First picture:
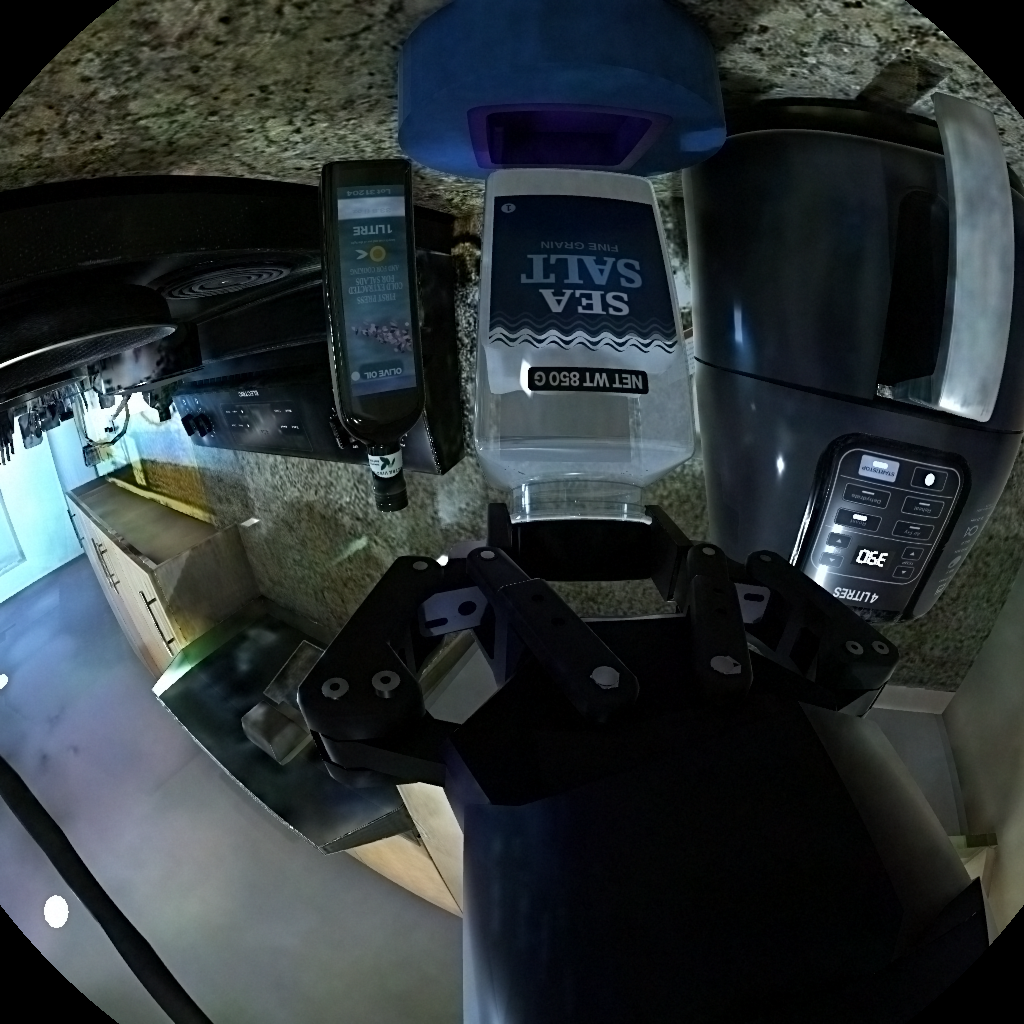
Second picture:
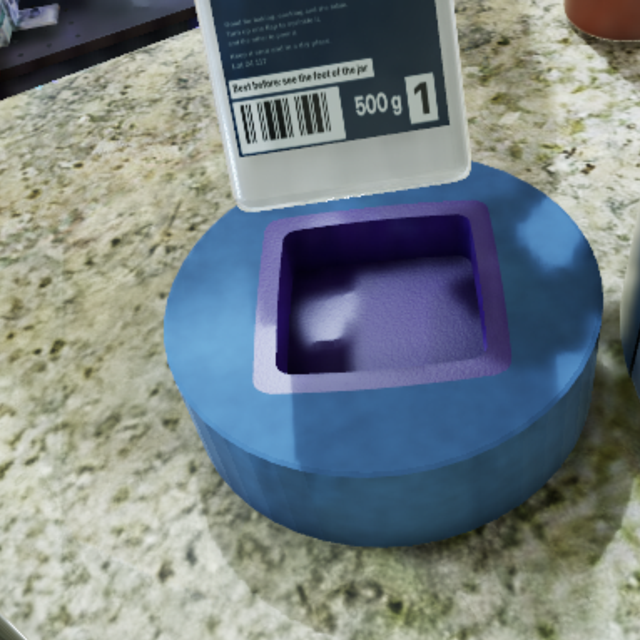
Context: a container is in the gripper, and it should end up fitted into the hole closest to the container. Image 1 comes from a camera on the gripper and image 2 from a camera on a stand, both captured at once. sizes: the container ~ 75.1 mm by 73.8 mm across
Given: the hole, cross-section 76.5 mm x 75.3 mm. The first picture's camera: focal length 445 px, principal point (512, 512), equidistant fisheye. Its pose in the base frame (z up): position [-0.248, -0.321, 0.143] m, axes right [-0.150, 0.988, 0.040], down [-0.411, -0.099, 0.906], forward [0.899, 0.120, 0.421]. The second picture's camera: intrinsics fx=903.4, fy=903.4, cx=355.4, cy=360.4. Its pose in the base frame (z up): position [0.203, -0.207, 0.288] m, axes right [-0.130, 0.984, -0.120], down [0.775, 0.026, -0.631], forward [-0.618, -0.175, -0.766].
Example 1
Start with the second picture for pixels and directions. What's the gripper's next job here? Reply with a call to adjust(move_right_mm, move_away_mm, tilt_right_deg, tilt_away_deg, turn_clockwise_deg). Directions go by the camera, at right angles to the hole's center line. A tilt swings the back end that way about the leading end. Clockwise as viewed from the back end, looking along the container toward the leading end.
adjust(1.3, -5.2, 0, -32, 1)
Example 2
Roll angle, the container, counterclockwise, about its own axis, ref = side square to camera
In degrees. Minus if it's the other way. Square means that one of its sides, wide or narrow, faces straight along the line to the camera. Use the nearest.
-4
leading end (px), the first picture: (564, 220)
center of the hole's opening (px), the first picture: (562, 141)
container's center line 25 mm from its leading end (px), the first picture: (567, 257)
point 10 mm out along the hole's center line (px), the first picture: (563, 158)
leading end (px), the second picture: (358, 182)
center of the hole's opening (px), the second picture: (377, 289)
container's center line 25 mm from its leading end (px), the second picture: (346, 105)
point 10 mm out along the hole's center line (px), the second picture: (375, 270)
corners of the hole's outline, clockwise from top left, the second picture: (281, 229), (470, 210), (491, 360), (272, 379)
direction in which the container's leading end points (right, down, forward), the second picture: [0.15, 0.94, 0.31]
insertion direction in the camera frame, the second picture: [0.12, 0.63, 0.77]
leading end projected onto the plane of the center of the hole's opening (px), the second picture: (372, 280)
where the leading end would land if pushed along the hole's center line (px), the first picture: (560, 137)
